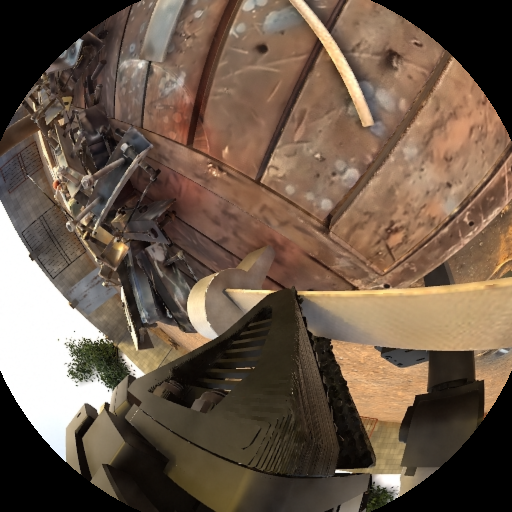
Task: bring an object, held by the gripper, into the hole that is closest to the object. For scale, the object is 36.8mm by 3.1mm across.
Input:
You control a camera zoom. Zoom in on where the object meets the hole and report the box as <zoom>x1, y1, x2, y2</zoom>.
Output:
<zoom>220, 180, 430, 390</zoom>
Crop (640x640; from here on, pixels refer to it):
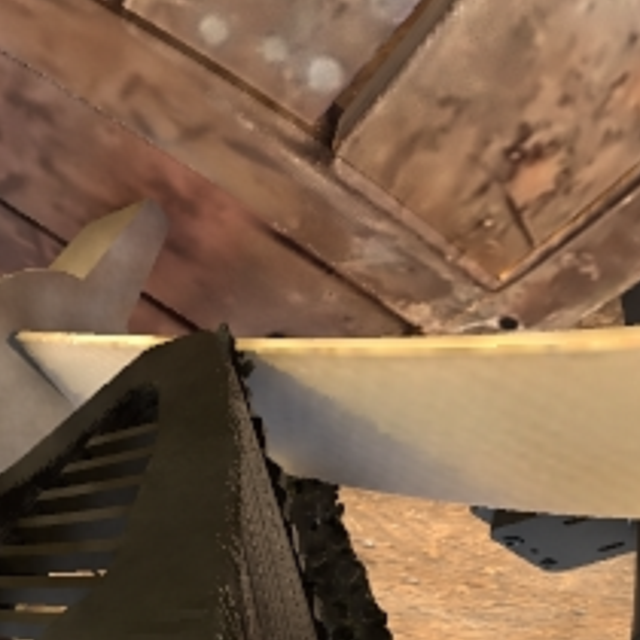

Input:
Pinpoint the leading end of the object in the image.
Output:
[59, 383]

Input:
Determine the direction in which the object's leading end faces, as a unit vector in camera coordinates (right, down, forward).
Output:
[-0.57, 0.12, 0.81]

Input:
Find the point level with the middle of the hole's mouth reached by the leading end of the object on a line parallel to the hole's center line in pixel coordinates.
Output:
[56, 383]

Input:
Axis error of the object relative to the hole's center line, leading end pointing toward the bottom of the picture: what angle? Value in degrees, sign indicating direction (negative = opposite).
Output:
-9

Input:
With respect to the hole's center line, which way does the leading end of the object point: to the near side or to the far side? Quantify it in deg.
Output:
7 degrees to the far side

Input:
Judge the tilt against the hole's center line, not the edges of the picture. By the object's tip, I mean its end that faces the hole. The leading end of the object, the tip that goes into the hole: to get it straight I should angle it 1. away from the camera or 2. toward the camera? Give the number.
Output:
2

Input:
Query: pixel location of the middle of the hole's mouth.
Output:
[57, 381]

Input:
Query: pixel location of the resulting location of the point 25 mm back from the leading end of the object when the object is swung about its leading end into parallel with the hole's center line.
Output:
[121, 375]

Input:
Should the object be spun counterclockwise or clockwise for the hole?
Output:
Counterclockwise

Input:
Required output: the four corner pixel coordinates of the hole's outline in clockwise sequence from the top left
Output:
[14, 328], [105, 416], [98, 429], [4, 341]

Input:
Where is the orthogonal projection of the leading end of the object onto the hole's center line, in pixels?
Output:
[60, 381]

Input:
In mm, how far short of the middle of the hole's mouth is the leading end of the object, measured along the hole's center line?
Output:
1.2 mm

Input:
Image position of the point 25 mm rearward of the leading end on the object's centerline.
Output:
[112, 392]

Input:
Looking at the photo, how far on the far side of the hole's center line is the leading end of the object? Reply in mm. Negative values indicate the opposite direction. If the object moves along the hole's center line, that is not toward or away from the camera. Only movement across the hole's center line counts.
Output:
-0.5

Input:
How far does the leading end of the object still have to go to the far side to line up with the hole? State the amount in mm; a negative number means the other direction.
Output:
0.5
